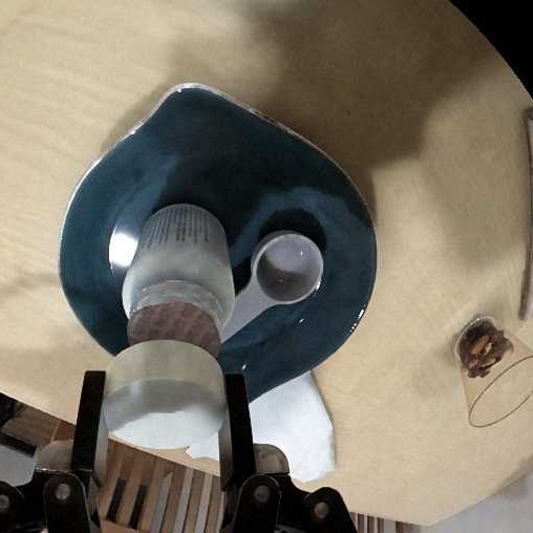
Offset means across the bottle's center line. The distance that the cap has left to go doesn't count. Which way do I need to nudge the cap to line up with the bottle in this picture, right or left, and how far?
Right, 1.8 mm
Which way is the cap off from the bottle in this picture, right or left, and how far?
Left, 1.8 mm
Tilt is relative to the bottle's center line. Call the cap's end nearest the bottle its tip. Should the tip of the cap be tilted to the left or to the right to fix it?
The tip should be tilted to the right.
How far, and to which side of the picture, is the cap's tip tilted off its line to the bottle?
6° to the left
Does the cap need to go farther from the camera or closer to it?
Closer to the camera, by 9.5 mm.
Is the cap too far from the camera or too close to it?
Too far from the camera, by 9.5 mm.
